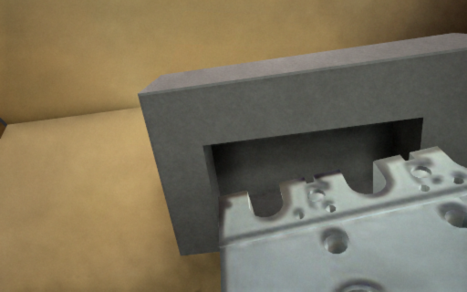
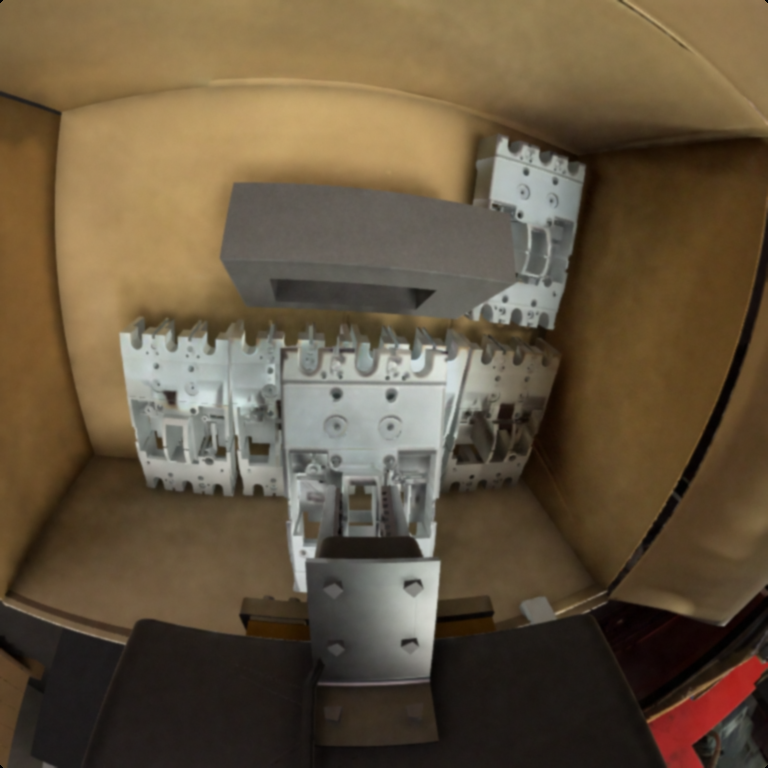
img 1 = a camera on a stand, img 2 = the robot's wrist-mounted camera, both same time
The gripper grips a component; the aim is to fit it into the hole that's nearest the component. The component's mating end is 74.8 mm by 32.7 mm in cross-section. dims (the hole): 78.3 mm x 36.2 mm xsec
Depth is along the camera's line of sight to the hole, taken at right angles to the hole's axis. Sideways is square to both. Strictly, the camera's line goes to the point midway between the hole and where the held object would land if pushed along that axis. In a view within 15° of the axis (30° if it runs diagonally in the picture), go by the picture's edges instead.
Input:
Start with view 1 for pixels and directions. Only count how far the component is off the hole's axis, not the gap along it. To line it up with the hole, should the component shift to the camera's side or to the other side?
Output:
the other side
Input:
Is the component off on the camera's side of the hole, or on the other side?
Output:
the camera's side
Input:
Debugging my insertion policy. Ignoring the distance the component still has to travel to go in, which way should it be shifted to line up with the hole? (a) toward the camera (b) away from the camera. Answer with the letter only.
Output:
b
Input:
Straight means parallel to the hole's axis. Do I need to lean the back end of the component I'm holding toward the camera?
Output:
Yes.
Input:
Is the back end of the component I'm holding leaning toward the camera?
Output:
No.
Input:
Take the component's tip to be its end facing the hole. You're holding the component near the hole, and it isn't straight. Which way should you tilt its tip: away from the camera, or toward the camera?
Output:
away
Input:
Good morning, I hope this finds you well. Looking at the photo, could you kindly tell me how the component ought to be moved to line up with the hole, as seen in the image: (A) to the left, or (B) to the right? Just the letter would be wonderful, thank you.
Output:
A
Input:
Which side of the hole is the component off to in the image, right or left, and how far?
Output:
Right, 7.7 mm
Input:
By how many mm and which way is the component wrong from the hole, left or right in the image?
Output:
7.7 mm right
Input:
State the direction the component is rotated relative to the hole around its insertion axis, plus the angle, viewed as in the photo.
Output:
counterclockwise, 7°
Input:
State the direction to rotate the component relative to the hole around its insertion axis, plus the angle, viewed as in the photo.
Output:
clockwise, 7°
